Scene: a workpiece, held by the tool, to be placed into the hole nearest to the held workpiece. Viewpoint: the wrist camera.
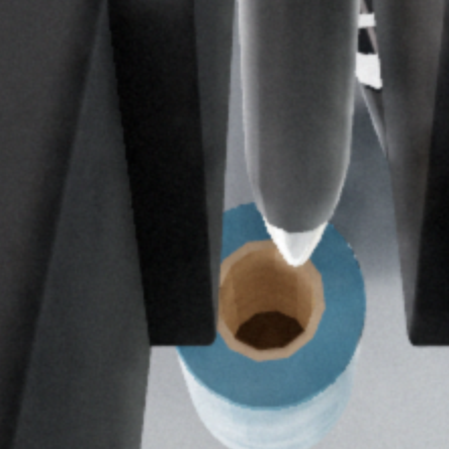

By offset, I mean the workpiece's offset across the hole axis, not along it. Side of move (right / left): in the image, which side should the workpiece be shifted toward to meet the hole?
Left
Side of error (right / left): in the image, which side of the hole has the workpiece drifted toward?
Right
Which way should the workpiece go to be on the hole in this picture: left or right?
left
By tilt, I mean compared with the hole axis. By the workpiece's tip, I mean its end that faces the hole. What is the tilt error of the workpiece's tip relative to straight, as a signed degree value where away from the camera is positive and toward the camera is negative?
-10°
